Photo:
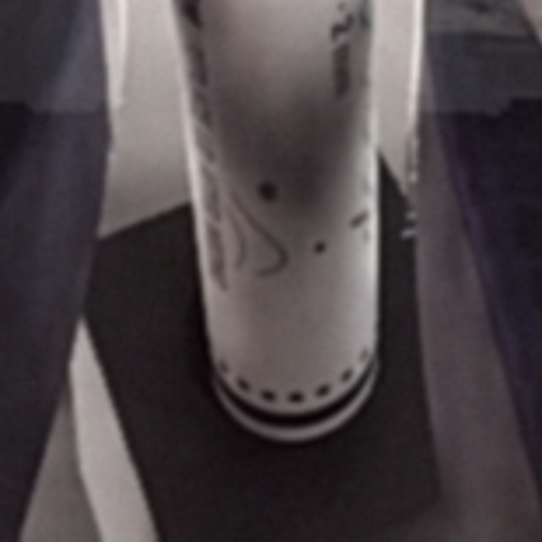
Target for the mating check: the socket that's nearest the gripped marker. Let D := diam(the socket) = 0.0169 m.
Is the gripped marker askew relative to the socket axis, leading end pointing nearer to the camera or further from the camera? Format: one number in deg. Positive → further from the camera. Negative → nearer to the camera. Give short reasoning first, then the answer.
If it were straight, the gripped marker would be seen about 29° from end-on
It's seen about 28° from end-on
Its back end leans 29 - 28 = 1° nearer to the camera, so its leading end points further from the camera
Answer: 1
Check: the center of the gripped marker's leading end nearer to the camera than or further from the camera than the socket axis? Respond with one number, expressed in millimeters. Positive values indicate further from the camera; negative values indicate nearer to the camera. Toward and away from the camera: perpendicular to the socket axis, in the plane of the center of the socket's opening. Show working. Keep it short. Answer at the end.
Leading end at [296, 381], socket at [269, 332]
Gap along the axis ≈ 1.2 mm
Pushed straight in, it lands at [296, 388]
Its miss has a component of 55.4 px nearer to the camera
Scale that way ≈ 10.45 px/mm
Offset = 55.4 / 10.45 = 5.3 mm
Answer: -5.3
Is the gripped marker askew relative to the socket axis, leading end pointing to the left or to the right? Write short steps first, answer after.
Leading end at [296, 381]
50 mm back along its center line: [275, 26]
If it were straight, that would be at [314, 13]
The difference has a component of 38.1 px to the left
At about 13.17 px/mm, that's 38.1 / 13.17 = 2.9 mm
Its back end leans asin(2.9 / 50) = 3° that way, so its leading end points to the right
Answer: Right
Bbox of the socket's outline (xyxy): [183, 251, 355, 422]
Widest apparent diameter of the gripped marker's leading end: 139 px
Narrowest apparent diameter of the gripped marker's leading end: 131 px
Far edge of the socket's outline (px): [273, 251]
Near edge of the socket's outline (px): [265, 422]
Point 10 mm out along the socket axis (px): [271, 271]
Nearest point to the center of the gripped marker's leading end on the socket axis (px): [269, 325]
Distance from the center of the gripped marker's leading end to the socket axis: 6.0 mm
